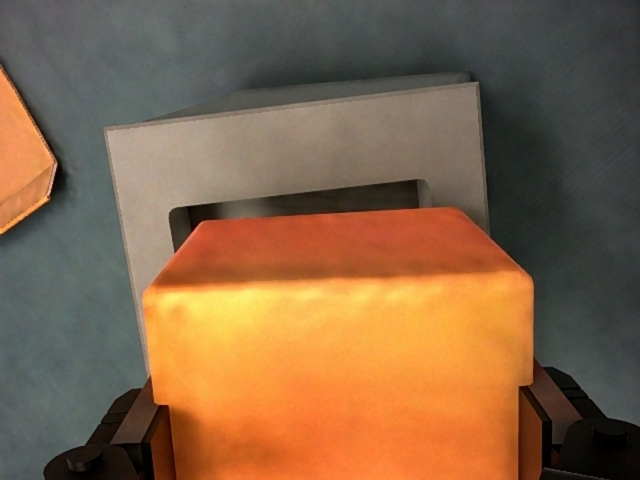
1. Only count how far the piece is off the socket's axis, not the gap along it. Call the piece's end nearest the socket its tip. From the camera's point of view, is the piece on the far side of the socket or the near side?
The far side
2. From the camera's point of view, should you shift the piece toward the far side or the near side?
The near side
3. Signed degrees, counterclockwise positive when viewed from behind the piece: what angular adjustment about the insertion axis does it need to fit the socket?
+3
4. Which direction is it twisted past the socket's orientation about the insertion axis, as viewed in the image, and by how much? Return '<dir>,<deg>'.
clockwise,3
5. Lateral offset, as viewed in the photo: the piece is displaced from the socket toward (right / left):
Right
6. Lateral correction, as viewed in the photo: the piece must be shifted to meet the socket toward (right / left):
Left
